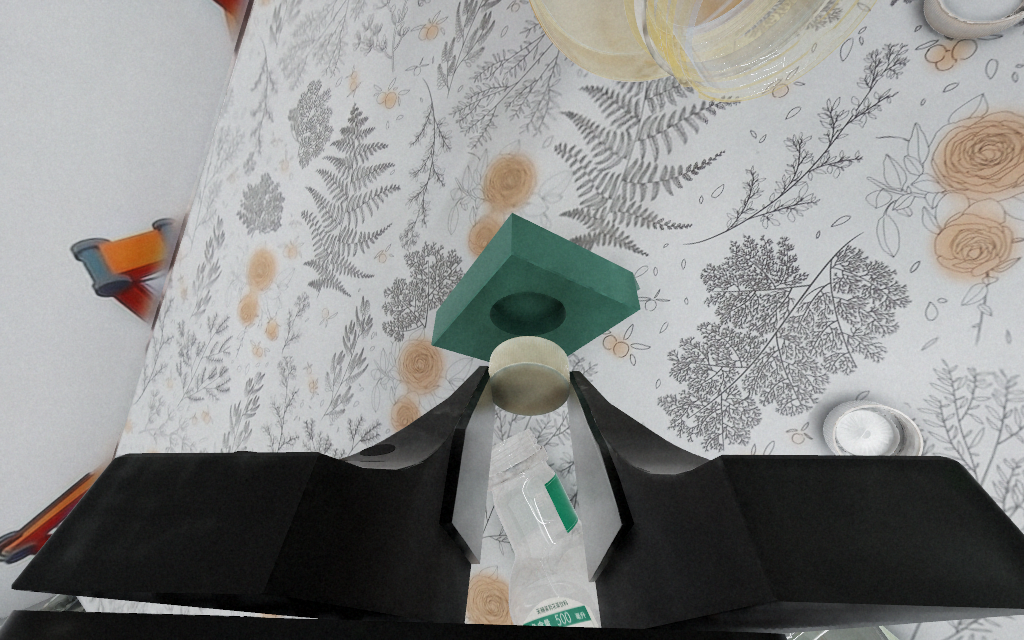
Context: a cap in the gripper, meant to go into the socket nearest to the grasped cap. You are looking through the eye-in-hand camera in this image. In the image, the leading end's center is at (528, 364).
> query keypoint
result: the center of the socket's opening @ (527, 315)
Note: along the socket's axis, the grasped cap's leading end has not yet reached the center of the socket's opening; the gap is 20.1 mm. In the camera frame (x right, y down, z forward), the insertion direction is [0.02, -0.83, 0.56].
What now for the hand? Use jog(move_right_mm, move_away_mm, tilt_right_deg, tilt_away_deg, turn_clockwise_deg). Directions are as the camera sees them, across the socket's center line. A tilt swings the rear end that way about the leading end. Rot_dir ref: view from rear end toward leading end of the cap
jog(-0.3, -4.2, 1, 16, 0)
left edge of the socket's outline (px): (489, 316)
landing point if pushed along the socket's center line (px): (528, 321)
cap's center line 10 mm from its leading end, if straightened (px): (529, 388)
